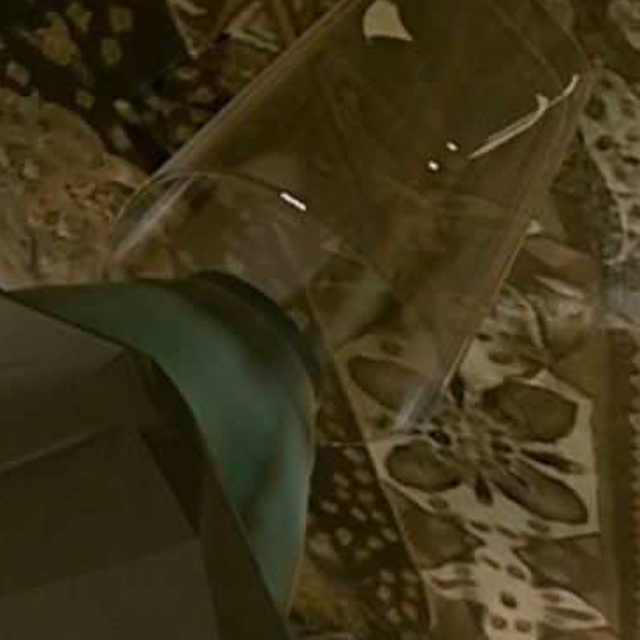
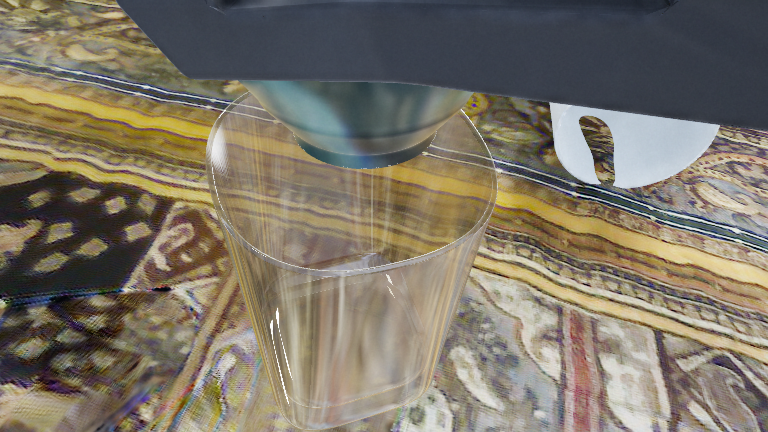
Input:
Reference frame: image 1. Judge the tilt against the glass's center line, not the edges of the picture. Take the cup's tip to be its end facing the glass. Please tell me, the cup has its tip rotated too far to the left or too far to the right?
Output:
Too far to the right.

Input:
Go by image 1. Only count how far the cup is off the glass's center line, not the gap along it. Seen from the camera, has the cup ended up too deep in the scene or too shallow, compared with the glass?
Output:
Too shallow

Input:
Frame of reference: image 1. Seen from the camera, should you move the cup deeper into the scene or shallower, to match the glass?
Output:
Deeper
